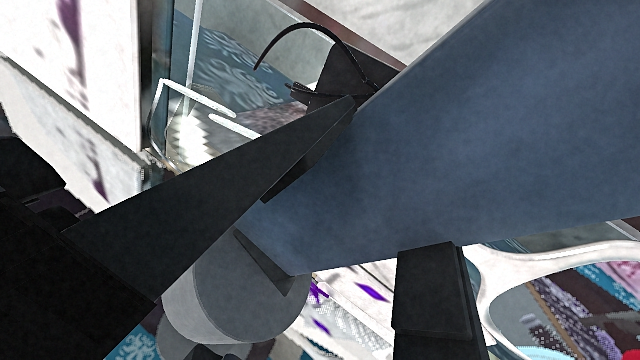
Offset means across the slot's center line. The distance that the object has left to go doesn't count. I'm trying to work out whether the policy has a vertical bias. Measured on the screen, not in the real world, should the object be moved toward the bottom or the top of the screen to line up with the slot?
Bottom
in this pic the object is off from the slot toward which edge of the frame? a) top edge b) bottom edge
a
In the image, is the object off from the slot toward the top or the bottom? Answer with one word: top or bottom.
top
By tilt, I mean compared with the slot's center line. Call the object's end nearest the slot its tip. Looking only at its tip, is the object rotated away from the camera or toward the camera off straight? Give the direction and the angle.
Away from the camera, 9.7°
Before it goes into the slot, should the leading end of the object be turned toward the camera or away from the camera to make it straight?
toward
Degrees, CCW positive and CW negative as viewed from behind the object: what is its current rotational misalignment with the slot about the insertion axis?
6.8°
